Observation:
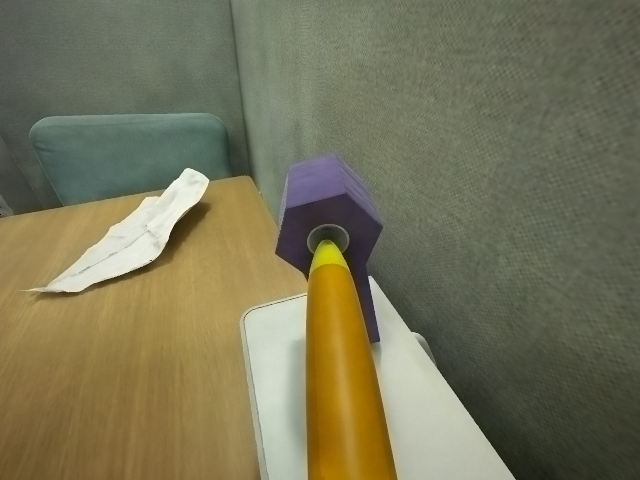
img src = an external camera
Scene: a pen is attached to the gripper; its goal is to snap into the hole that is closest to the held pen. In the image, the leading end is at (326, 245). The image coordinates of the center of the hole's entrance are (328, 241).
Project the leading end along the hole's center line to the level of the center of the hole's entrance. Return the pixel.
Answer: (326, 243)

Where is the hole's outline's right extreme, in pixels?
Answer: (347, 239)

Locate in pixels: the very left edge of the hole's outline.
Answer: (309, 244)

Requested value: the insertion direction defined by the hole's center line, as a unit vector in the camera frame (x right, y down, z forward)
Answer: [-0.05, -0.59, 0.81]

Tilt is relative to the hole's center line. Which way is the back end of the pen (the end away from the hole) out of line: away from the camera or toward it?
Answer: Toward it

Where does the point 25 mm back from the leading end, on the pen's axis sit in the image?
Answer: (333, 307)

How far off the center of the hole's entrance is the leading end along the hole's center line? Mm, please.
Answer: 0.9 mm

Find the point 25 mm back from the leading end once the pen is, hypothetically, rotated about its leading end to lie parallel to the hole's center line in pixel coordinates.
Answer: (334, 312)

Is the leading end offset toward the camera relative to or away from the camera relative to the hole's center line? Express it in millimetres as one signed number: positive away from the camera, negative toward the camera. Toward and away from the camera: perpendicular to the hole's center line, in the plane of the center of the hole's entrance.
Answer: 0.5

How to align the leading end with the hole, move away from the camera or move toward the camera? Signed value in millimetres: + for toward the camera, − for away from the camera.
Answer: 0.5
